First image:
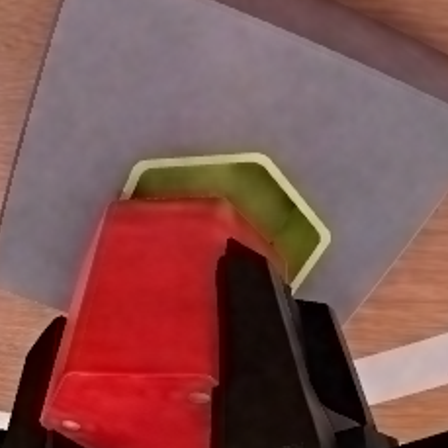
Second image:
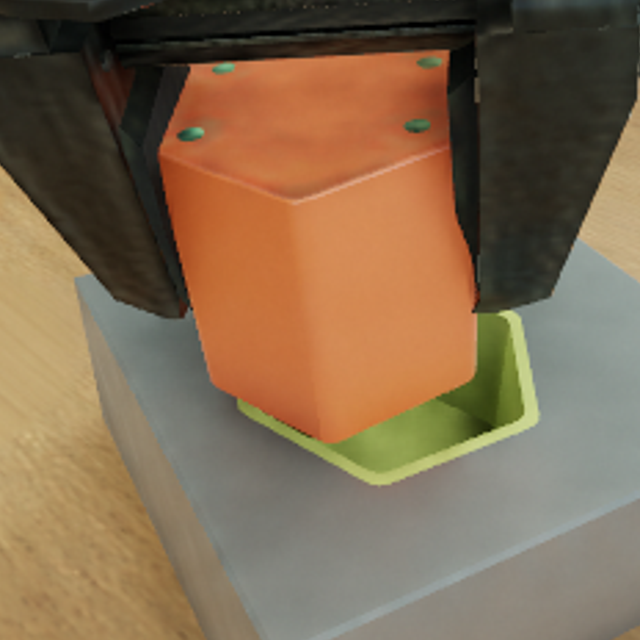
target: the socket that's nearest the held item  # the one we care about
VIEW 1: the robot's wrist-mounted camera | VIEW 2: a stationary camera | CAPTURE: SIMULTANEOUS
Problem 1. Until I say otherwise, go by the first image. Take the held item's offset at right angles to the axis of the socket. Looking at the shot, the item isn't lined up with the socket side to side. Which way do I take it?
Right
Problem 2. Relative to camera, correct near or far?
Near
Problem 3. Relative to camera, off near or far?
Far
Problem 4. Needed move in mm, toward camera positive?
3 mm
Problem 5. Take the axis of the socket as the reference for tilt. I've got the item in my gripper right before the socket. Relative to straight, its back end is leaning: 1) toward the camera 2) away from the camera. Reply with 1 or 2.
2
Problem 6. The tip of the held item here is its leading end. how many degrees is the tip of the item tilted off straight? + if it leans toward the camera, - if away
+6°
